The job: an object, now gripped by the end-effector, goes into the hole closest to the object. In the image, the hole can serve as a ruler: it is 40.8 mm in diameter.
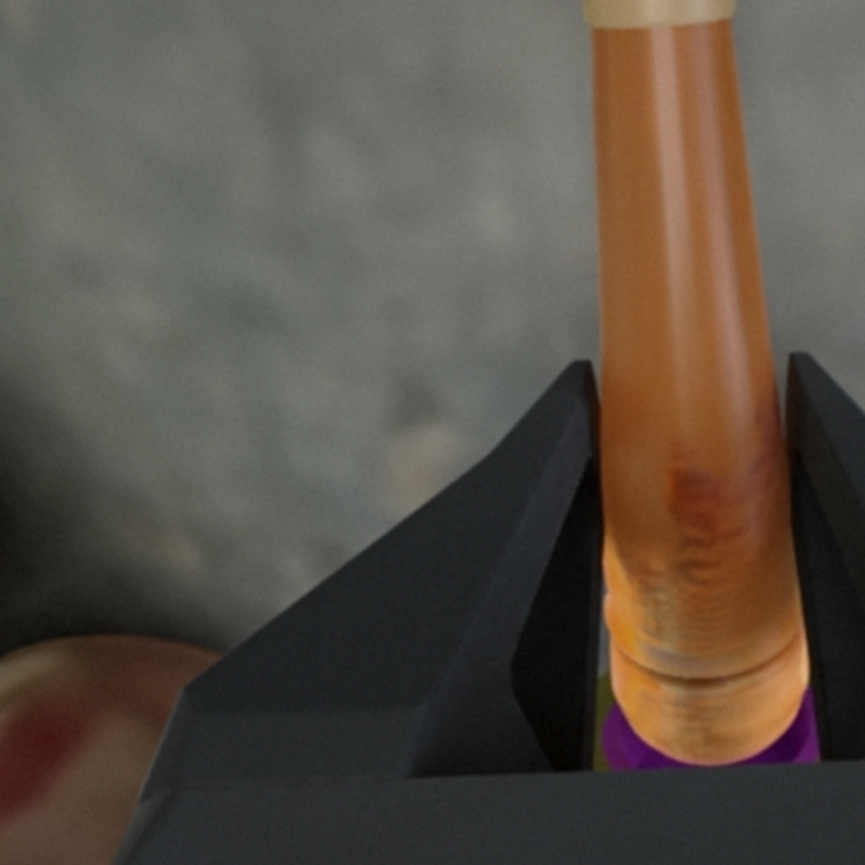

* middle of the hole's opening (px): x=714, y=722
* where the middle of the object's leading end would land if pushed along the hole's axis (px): x=715, y=736
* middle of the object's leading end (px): x=712, y=704
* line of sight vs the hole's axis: 51 degrees
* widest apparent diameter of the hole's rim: 192 px
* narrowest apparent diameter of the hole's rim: 123 px
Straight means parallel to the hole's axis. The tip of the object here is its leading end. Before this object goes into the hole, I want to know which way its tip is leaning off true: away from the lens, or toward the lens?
Away from the lens
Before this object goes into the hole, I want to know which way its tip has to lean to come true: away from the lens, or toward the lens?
Toward the lens
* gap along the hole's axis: 9 mm
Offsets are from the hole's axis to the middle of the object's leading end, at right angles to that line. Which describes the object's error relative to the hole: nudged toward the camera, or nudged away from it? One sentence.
It's nudged toward the camera.
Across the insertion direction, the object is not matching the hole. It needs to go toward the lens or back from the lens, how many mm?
Back from the lens, 5 mm.
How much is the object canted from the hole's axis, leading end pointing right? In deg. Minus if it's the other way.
0
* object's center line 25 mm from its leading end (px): x=705, y=613
